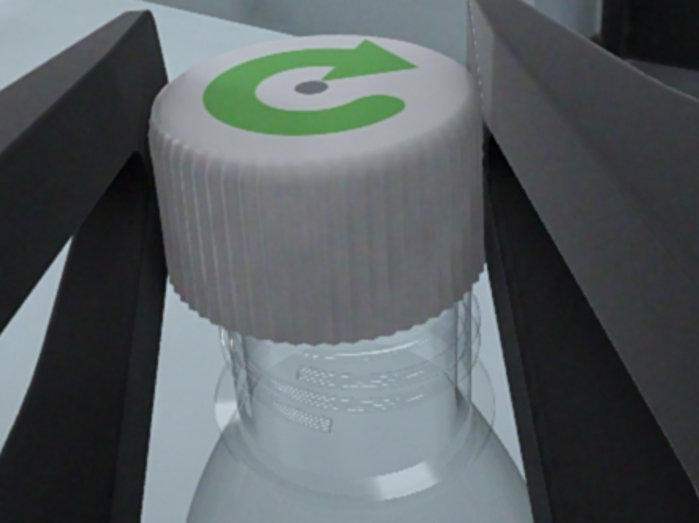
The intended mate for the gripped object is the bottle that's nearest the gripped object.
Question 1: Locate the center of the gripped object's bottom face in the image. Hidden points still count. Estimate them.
[324, 244]
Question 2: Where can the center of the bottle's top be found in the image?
[344, 276]
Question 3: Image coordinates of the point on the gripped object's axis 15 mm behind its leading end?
[313, 106]
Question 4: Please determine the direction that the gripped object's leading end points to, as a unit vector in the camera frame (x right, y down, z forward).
[0.10, 0.93, 0.36]
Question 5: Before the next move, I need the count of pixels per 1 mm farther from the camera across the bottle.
5.4
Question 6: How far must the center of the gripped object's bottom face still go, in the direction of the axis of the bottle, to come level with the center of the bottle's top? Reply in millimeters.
10 mm
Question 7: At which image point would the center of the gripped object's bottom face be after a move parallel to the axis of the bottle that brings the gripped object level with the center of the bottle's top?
[330, 327]
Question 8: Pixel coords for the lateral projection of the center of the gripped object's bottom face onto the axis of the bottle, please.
[339, 197]
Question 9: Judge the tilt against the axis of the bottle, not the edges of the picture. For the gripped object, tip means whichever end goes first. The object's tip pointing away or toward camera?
toward
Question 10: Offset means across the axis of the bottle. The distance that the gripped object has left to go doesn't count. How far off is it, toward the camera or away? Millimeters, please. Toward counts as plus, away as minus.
+9 mm
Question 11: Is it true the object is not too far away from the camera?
Yes
